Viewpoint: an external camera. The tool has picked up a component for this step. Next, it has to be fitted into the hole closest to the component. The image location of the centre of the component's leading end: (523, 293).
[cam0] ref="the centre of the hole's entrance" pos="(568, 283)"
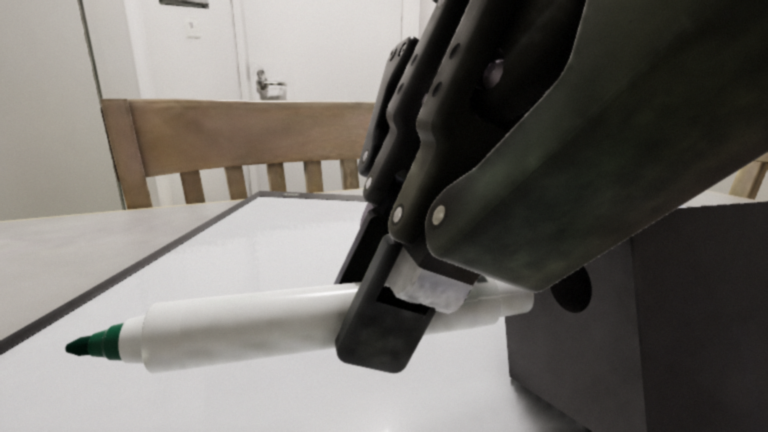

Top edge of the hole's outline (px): (561, 254)
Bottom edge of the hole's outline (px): (575, 313)
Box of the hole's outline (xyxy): [548, 254, 591, 312]
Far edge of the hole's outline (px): (549, 285)
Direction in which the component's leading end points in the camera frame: [0.97, -0.05, 0.24]
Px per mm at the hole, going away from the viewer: 2.0
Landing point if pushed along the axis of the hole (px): (566, 287)

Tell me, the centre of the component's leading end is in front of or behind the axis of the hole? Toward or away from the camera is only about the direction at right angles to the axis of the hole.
Behind

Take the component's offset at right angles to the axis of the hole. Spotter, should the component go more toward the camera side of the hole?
Yes

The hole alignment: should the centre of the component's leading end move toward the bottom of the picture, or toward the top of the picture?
Up

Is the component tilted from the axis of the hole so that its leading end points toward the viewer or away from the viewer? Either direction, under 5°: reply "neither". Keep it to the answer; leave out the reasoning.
neither

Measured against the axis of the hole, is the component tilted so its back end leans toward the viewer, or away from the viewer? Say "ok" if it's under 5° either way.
ok

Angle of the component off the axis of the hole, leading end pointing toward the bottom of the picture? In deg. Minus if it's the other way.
+1
